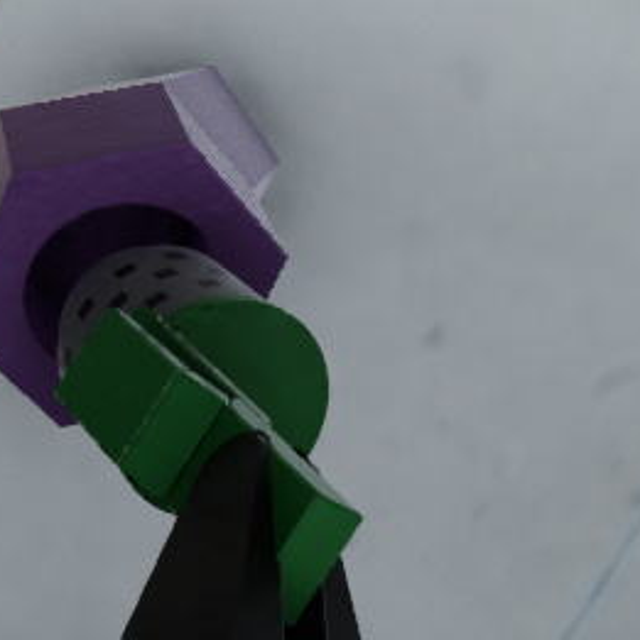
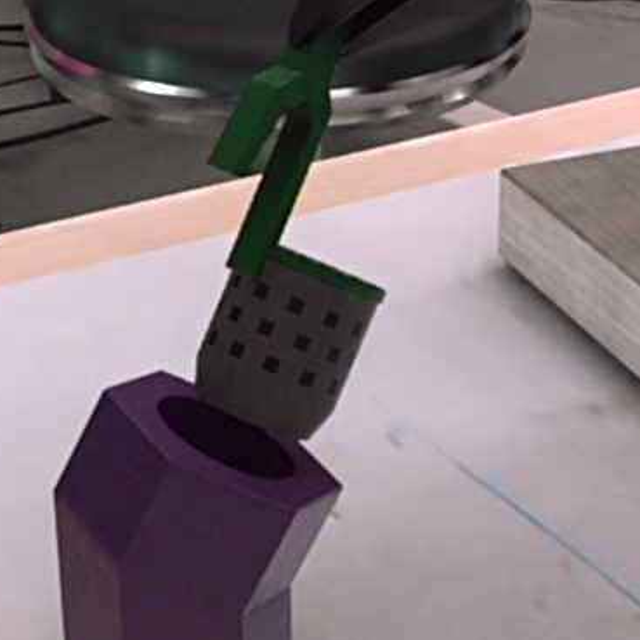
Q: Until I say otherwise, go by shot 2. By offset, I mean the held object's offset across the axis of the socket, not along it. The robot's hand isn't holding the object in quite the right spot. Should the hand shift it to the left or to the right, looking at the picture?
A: It should shift it to the left.

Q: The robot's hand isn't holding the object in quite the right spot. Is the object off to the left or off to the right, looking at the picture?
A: It's off to the right.

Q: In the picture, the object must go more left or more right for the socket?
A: More left

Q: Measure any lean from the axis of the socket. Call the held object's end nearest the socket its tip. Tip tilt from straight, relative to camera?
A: 13° toward the camera.

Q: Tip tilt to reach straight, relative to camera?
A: 13° away from the camera.

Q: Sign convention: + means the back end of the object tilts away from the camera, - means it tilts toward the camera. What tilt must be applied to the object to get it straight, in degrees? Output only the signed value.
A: -13

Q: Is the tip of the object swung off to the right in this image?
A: Yes.

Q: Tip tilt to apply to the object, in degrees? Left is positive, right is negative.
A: +5°
